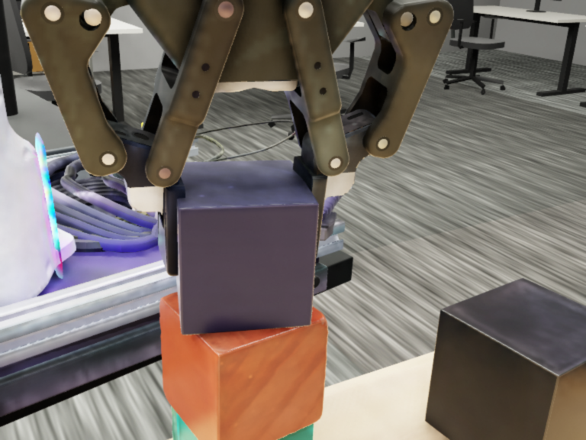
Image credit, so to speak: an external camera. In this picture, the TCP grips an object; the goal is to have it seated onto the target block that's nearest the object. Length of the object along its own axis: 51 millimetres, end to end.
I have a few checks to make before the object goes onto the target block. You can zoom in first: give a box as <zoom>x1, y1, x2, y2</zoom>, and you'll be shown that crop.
<zoom>80, 100, 380, 400</zoom>
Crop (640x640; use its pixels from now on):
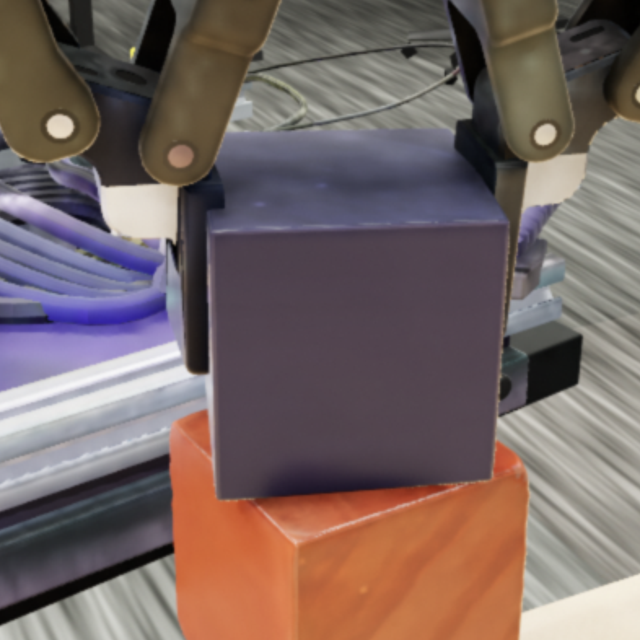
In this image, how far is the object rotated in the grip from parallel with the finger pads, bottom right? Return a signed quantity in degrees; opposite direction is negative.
0
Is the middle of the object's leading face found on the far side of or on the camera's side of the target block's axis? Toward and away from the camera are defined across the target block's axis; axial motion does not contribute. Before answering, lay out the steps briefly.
Bottom at [339, 422], target block at [345, 439]
Gap along the axis ≈ 0.9 mm
Pushed straight on, it lands at [339, 426]
Its miss has a component of 13.1 px away from the camera
Scale that way ≈ 2.62 px/mm
Offset = 13.1 / 2.62 = 5.0 mm
So: Far side
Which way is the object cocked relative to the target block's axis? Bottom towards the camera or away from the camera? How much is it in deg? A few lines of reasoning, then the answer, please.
If it were straight, the object would be seen about 61° from end-on
It's seen about 60° from end-on
Its top leans 61 - 60 = 1° towards the camera, so its bottom points away from the camera
So: 1° away
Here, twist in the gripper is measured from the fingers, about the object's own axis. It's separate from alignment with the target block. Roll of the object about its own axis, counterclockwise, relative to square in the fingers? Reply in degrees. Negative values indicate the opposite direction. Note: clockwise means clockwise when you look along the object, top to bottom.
-7
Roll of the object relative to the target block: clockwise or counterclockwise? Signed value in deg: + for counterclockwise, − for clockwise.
-24
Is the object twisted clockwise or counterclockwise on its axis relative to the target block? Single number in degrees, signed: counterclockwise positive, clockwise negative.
-24
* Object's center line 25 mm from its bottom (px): [341, 303]
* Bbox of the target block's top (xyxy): [167, 357, 532, 544]
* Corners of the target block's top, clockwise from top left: [167, 417], [382, 357], [532, 462], [298, 544]
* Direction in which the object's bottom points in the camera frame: [-0.05, 0.92, 0.39]
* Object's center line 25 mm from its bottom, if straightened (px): [339, 302]
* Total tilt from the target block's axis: 1°
